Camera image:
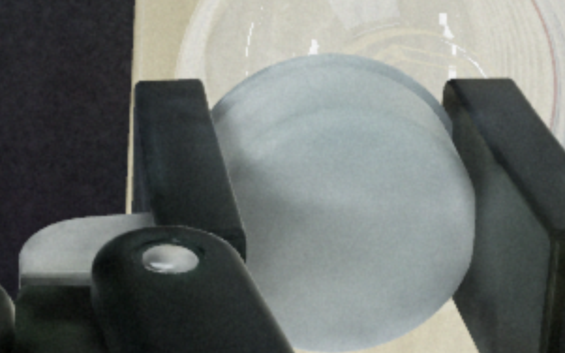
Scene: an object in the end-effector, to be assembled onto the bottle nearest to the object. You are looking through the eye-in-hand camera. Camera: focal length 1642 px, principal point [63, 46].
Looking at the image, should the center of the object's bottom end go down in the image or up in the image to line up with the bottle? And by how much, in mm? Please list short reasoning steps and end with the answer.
Leading end at [321, 182], bottle at [415, 138]
Gap along the axis ≈ 30.2 mm
Pushed straight on, it lands at [312, 151]
Its miss has a component of 14.5 px down in the image
Scale that way ≈ 8.21 px/mm
Offset = 14.5 / 8.21 = 1.8 mm
Answer: up, 1.8 mm

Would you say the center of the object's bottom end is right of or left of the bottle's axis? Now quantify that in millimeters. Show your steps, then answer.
Leading end at [321, 182], bottle at [415, 138]
Gap along the axis ≈ 30.2 mm
Pushed straight on, it lands at [312, 151]
Its miss has a component of 102.7 px left
Scale that way ≈ 8.36 px/mm
Offset = 102.7 / 8.36 = 12.3 mm
Answer: left, 12.3 mm

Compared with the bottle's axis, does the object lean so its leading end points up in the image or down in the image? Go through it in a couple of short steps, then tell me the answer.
Leading end at [321, 182]
10 mm back along its center line: [338, 228]
If it were straight, that would be at [325, 195]
The difference has a component of 33.1 px down in the image
At about 10.17 px/mm, that's 33.1 / 10.17 = 3.3 mm
Its rear end leans asin(3.3 / 10) = 19° that way, so its leading end points up in the image
Answer: up

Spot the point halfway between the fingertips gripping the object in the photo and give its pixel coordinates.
[313, 163]

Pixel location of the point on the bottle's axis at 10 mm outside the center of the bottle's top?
[423, 146]

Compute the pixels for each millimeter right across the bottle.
8.4

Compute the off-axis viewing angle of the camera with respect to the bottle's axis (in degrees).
8°
